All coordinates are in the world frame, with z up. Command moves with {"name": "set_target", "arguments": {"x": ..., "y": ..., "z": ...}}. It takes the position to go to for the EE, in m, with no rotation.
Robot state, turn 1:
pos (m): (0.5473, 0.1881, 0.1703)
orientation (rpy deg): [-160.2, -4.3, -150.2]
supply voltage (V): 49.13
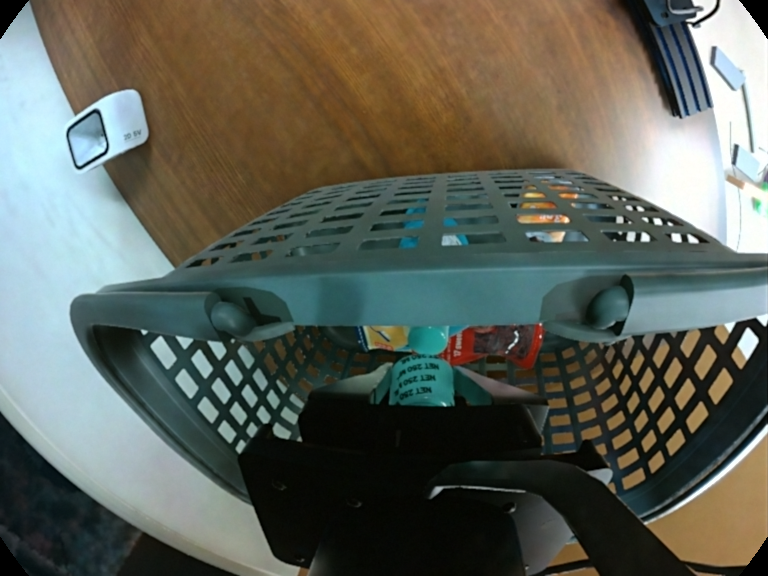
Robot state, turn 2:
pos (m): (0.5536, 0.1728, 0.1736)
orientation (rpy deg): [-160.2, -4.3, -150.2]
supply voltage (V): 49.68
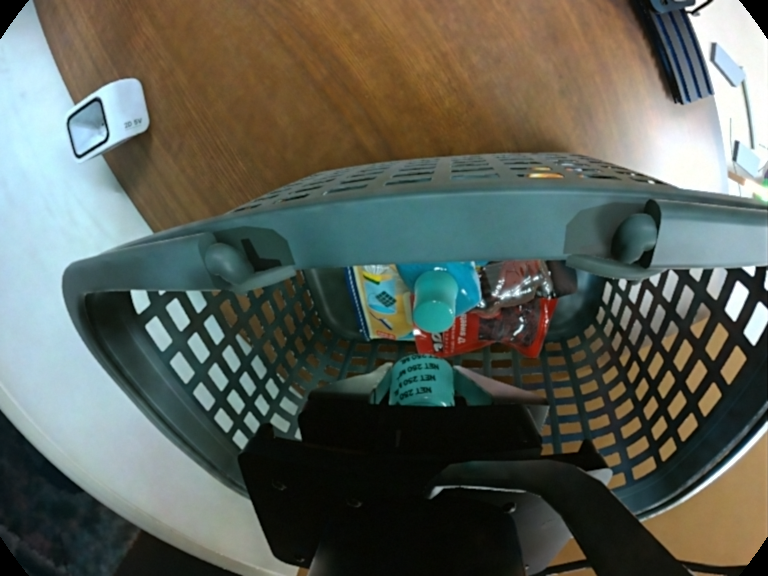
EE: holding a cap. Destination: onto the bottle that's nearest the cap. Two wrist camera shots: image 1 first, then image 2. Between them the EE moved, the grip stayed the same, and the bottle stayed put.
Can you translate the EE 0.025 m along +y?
{"name": "set_target", "arguments": {"x": 0.5536, "y": 0.1978, "z": 0.1736}}

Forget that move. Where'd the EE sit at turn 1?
(0.5473, 0.1881, 0.1703)

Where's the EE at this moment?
(0.5536, 0.1728, 0.1736)
